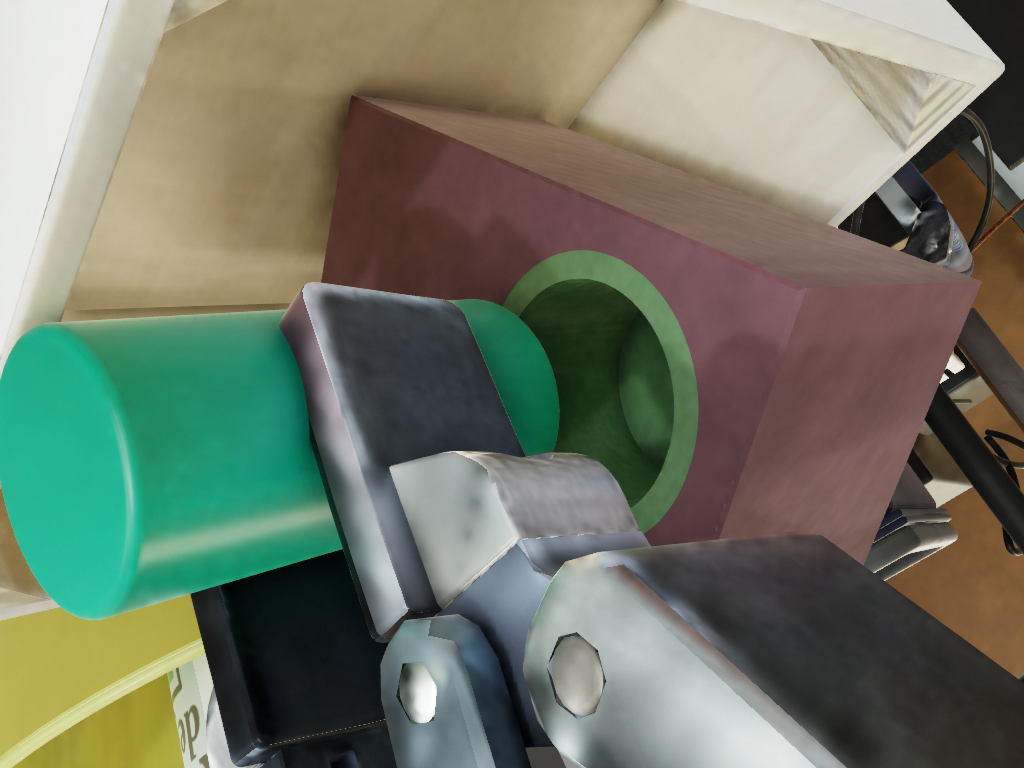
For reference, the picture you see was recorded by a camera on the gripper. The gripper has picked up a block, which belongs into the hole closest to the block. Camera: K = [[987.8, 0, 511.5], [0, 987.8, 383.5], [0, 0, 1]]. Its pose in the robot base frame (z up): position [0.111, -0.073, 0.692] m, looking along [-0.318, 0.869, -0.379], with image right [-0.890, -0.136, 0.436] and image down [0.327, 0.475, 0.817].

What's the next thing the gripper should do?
Swing the block's tail end 3 degrees up in the image and 6 degrees away from the camera, pivoting on its leading end. Shift the block 2 mm down in the image and 9 mm toward the camera. Then guide it straight in.

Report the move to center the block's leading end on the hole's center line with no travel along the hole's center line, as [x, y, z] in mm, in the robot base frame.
[-3.2, -6.6, 6.0]

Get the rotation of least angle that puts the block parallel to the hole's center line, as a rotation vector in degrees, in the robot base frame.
[2, 5, 4]

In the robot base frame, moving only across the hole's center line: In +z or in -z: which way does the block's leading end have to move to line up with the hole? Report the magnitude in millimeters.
6 mm +z

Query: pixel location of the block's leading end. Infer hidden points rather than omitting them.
[483, 400]

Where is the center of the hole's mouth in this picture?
[579, 399]

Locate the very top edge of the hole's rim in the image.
[563, 280]

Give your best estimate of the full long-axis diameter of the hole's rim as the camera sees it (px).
241

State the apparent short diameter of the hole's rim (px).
171

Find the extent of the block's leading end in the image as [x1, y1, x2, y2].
[413, 299, 563, 500]

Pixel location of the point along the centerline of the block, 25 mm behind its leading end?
[345, 428]

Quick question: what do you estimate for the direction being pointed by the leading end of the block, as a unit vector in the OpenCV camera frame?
[0.66, -0.12, 0.74]

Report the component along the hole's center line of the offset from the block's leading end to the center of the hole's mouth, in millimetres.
10

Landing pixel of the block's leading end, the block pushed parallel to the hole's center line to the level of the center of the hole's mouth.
[533, 394]
